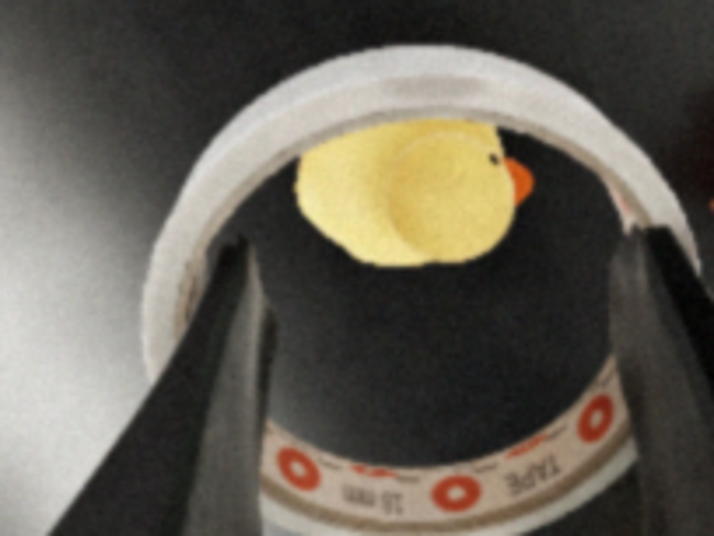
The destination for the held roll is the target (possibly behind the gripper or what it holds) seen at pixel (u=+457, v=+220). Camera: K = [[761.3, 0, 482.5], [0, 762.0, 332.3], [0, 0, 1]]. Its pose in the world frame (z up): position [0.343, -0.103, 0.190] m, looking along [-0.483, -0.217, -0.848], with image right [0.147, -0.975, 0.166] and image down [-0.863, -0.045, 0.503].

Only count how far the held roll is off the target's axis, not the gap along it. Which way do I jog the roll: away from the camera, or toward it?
toward
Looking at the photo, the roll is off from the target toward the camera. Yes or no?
No
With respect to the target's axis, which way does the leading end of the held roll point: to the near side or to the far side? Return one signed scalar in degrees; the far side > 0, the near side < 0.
-0.4
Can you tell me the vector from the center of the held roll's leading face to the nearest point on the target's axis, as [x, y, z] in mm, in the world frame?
[6.5, -8.3, 0.0]
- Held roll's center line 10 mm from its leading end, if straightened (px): (433, 331)
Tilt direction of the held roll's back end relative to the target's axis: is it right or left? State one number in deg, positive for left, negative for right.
+0.7
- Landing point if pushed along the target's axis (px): (414, 246)
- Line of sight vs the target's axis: 23.5°
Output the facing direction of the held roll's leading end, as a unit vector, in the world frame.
[0.01, -0.01, -1.00]
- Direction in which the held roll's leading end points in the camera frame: [-0.16, -0.51, 0.84]
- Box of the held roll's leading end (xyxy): [163, 45, 662, 490]
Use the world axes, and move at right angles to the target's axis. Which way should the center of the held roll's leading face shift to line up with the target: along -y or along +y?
-y
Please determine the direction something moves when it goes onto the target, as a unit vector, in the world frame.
[0.00, 0.00, -1.00]
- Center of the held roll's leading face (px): (427, 304)
